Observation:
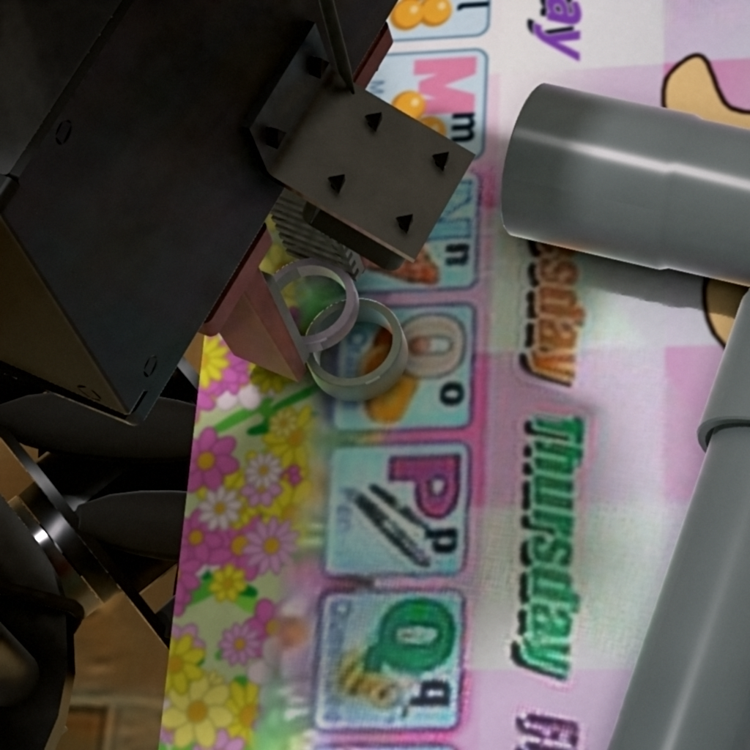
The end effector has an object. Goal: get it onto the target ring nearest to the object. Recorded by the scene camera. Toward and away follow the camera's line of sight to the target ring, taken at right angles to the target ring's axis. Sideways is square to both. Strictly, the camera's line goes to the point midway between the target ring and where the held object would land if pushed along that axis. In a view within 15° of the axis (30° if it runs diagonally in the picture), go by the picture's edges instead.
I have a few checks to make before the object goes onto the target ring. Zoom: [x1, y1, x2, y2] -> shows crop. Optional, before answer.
[160, 160, 420, 420]
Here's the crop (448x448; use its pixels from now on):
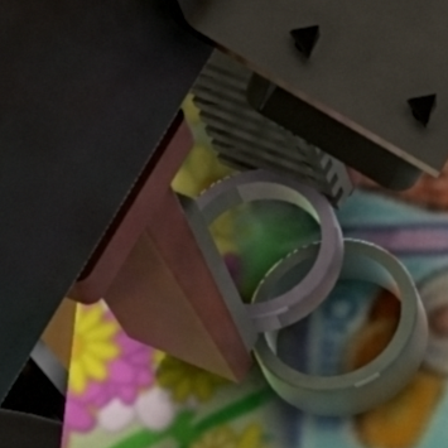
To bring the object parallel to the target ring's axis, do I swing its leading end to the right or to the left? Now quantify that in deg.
Right, 0.6°
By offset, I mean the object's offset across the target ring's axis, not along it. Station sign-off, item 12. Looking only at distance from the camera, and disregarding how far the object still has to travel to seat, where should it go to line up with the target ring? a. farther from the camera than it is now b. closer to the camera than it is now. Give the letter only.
b
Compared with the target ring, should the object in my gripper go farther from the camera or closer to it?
It should go closer to the camera.
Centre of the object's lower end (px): (260, 258)
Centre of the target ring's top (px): (332, 313)
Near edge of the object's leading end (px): (290, 326)
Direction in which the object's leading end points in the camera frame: [0.18, 0.45, 0.88]
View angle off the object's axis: 30.9°
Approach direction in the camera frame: [0.19, 0.45, 0.87]
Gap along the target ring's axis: 1.8 mm
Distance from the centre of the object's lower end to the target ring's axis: 13.4 mm
